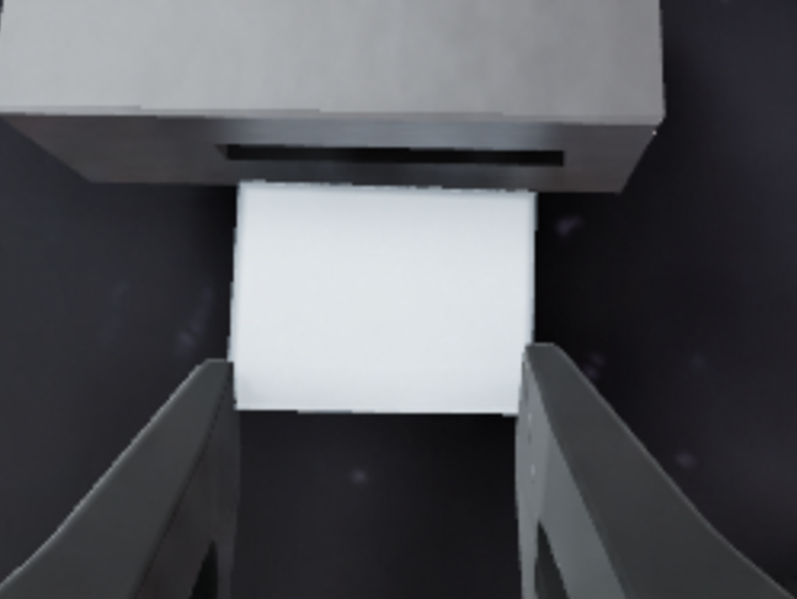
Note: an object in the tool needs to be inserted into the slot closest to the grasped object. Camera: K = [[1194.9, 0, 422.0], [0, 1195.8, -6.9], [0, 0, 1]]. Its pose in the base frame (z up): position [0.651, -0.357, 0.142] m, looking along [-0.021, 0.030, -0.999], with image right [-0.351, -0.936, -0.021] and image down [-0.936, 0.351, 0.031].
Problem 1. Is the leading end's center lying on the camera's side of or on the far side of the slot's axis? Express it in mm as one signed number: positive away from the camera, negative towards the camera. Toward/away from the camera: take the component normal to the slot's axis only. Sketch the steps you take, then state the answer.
Leading end at [388, 186], slot at [392, 155]
Gap along the axis ≈ 1.6 mm
Pushed straight in, it lands at [389, 170]
Its miss has a component of 14.8 px away from the camera
Scale that way ≈ 2.46 px/mm
Offset = 14.8 / 2.46 = 6.0 mm
=> 6.0
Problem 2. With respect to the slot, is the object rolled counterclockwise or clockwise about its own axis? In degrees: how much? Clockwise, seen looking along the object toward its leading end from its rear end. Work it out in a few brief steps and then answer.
Across its leading end, its midline runs from [239, 181] to [533, 192]
Matched to the slot, that would run from [242, 181] to [536, 192]
So it's rolled about 9° clockwise
=> Clockwise, 9°
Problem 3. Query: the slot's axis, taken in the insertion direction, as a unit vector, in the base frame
[0.86, -0.34, -0.39]
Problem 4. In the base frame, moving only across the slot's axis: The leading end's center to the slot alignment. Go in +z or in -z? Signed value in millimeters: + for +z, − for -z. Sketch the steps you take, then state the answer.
Move right ≈ 0.2 mm, along [-0.39, -0.92, -0.04]
Move away from the camera ≈ -6.0 mm, along [-0.34, 0.18, -0.92]
z: 0.2 × -0.04 + -6.0 × -0.92 = 5.5 mm
=> 5.5
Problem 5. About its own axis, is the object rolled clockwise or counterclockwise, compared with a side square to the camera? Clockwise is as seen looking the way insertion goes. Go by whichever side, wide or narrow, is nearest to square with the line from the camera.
Clockwise
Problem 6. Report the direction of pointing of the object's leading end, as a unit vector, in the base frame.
[0.91, -0.38, -0.18]
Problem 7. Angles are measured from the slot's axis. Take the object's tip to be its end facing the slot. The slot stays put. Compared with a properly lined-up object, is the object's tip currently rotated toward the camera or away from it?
The tip is rotated 13° toward the camera.
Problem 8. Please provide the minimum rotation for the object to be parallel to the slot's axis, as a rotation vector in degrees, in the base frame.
[5, 12, 1]
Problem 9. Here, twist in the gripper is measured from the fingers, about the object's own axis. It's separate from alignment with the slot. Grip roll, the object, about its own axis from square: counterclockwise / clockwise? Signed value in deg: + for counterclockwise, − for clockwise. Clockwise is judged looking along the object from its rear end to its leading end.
-5
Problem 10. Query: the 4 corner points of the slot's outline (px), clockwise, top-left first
[213, 144], [569, 150], [564, 166], [226, 159]
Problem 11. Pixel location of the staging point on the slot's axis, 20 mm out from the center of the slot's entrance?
[383, 391]
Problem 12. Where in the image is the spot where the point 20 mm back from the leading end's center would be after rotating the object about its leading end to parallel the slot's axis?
[379, 414]
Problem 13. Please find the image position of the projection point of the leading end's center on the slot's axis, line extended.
[391, 172]
